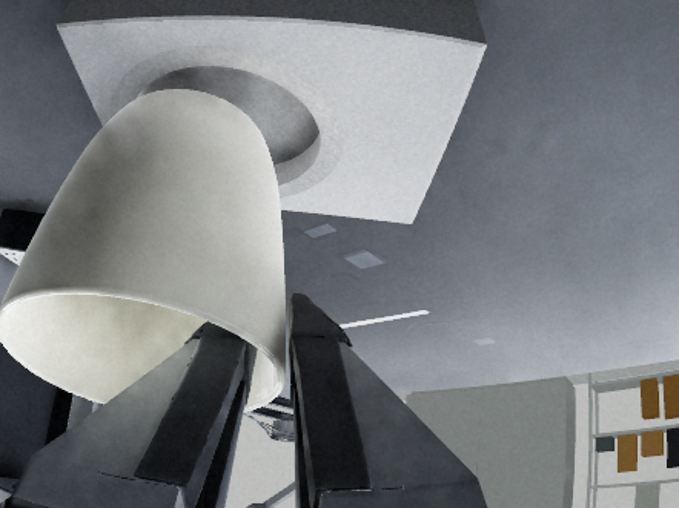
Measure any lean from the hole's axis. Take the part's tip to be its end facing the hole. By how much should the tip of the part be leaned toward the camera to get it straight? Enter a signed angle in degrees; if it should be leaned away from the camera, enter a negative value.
12°
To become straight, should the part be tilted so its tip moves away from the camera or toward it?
It should be tilted so its tip moves toward the camera.
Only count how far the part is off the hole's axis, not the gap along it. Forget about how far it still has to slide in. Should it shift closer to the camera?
Yes
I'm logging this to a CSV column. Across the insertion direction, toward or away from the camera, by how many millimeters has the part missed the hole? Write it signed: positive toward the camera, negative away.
-6.4
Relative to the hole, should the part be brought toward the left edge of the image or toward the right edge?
It should be brought toward the right edge.
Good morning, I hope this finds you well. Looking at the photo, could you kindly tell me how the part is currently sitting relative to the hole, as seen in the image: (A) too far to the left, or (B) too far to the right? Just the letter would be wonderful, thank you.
A
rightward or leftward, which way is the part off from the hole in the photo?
leftward
